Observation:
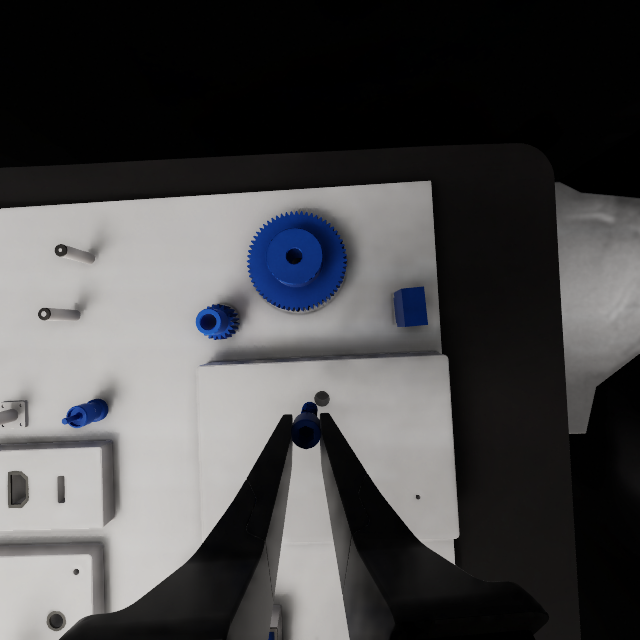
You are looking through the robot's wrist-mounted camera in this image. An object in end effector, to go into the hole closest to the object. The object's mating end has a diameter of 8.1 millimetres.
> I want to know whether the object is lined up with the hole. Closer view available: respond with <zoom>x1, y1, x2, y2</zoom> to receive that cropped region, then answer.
<zoom>270, 360, 370, 460</zoom>
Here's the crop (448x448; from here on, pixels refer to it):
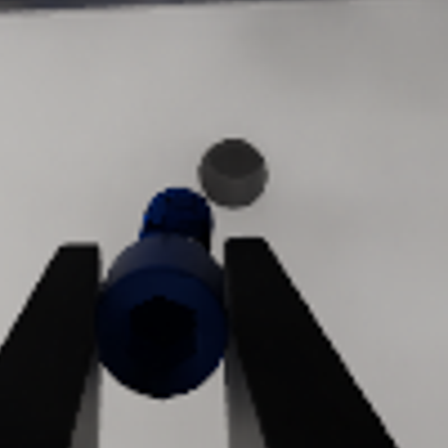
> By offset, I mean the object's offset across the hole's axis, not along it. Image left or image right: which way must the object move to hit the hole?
Image right
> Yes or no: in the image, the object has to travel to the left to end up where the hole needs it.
No
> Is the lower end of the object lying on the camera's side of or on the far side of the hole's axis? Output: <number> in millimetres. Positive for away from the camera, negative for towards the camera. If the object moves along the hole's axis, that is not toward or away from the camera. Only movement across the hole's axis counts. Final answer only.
1.7
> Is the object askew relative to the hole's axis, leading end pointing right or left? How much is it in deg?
1° left
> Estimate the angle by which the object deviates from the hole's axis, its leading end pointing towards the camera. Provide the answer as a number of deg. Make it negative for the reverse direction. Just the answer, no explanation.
4
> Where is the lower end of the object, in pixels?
[178, 219]
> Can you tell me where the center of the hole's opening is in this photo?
[233, 173]
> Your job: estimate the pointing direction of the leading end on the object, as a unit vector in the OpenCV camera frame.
[0.02, -0.03, 1.00]
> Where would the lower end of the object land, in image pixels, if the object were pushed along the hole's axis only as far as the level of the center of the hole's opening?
[187, 179]
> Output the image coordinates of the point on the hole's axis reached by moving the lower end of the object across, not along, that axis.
[230, 212]
